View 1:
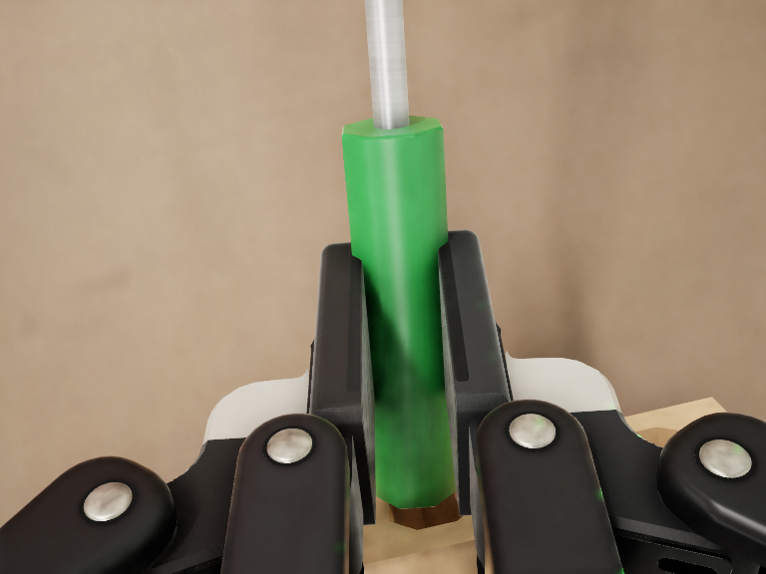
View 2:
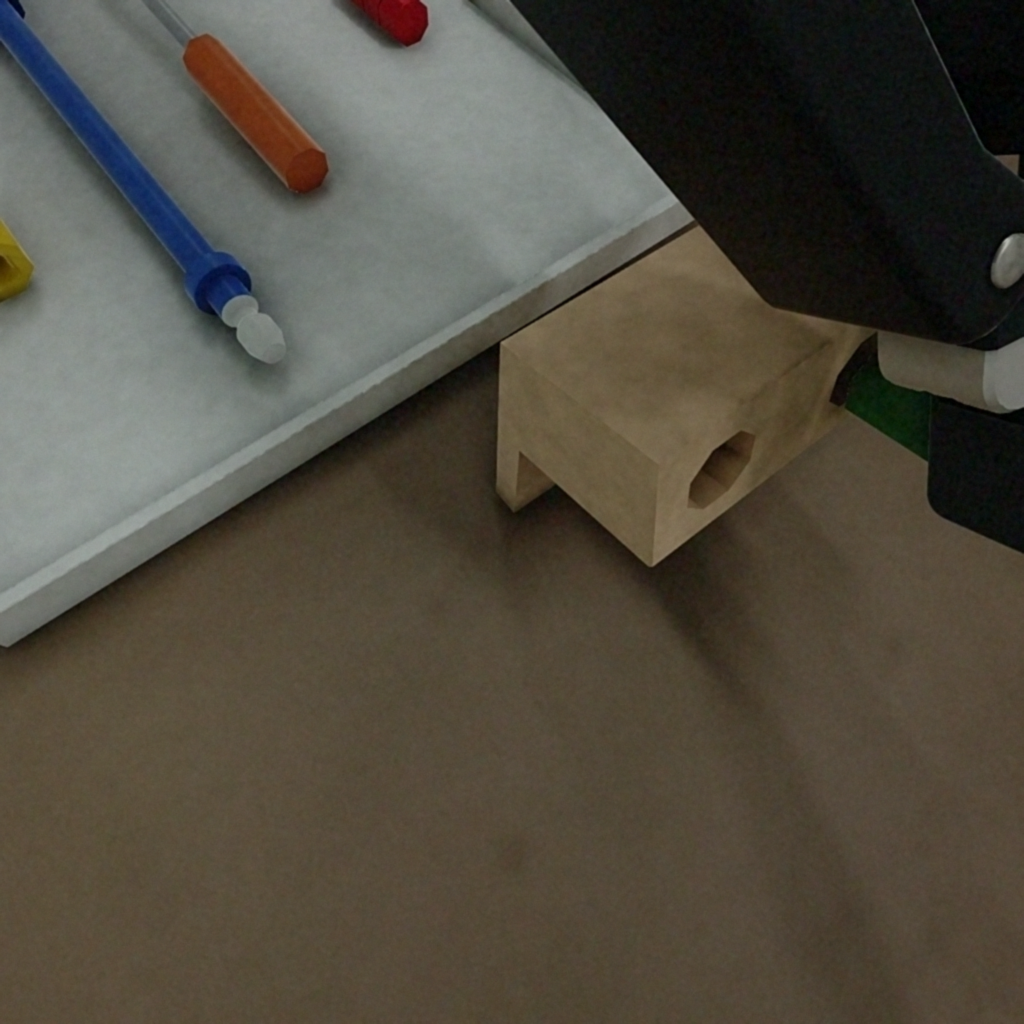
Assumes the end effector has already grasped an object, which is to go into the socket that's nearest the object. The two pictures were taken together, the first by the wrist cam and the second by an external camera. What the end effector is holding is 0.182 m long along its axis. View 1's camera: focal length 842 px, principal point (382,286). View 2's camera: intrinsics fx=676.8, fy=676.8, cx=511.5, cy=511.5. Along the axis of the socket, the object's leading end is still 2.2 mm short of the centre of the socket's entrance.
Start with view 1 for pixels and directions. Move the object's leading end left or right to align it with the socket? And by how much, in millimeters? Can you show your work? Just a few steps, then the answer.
Leading end at (415,483), socket at (434,500)
Gap along the axis ≈ 2.2 mm
Pushed straight in, it lands at (418,495)
Its miss has a component of 13.9 px left
Scale that way ≈ 6.04 px/mm
Offset = 13.9 / 6.04 = 2.3 mm
Answer: right, 2.3 mm
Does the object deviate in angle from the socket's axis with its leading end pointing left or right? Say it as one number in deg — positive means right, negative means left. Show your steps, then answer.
Leading end at (415,483)
50 mm back along its center line: (396,194)
If it were straight, that would be at (337,194)
The difference has a component of 55.5 px right
At about 6.74 px/mm, that's 55.5 / 6.74 = 8.2 mm
Its back end leans asin(8.2 / 50) = 9° that way, so its leading end points left
Answer: -9
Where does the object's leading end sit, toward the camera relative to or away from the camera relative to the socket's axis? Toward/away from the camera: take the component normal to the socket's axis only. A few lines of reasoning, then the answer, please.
View 1: leading end at (415,483), socket at (434,500)
View 2: leading end at (875,379), socket at (861,367)
Let g be the gap along the axis, d the offset away from view 1's camera, and s the offset to the right in view 1
s ≈ -2.3 mm
In view 1 it looks 3.5 mm out along the axis: 0.87 g + 0.49 d = 3.5
In view 2 it looks 0.5 mm across the axis (down is positive): 0.69 d + 0.73 s = 0.5
Solving: g = 2.2 mm, d = 3.2 mm
Answer: away
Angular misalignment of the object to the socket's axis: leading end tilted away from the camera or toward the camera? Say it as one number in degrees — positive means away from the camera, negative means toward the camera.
8
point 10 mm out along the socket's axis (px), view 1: (419,446)
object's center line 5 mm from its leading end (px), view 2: (897,392)
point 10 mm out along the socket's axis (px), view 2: (911,395)
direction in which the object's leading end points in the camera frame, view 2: [-0.43, -0.60, 0.68]
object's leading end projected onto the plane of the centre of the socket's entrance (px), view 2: (865,373)
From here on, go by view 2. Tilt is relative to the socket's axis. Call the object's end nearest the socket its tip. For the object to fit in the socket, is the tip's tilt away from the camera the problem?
Yes
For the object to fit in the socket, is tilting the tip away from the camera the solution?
No
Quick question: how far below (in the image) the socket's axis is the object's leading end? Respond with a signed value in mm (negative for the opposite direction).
0.5
